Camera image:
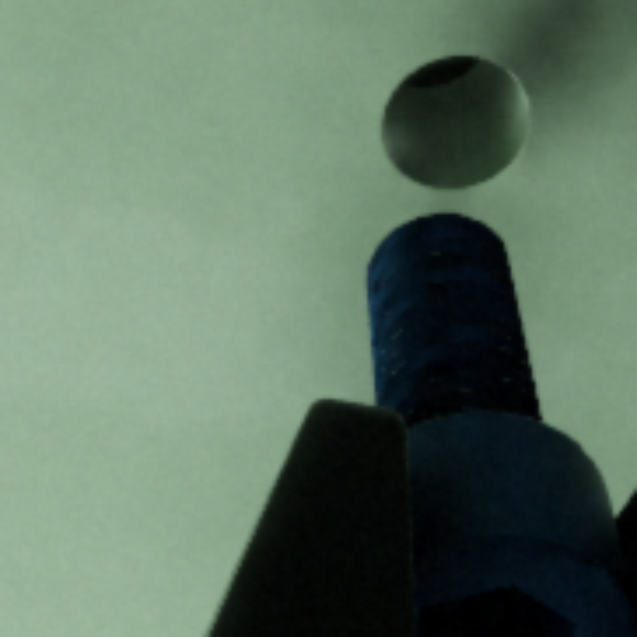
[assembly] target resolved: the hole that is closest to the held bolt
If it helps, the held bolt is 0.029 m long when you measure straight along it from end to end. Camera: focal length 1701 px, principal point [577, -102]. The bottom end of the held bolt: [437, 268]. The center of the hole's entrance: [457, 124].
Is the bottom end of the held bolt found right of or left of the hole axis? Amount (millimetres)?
left, 3.4 mm
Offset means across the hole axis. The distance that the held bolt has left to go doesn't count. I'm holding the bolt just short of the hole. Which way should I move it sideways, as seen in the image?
Right.
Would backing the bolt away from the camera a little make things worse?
Yes
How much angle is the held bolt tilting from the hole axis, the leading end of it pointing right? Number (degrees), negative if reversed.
4
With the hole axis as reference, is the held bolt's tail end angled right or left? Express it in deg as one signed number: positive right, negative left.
-4
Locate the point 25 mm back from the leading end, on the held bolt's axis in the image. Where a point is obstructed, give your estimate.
[479, 595]
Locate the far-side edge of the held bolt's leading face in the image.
[454, 326]
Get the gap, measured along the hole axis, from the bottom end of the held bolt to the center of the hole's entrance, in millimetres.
9.8 mm
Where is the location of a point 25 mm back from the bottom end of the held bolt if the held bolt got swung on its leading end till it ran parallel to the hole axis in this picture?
[516, 583]
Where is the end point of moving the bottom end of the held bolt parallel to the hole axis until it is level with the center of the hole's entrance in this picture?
[415, 182]
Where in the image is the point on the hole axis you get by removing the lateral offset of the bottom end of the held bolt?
[483, 206]
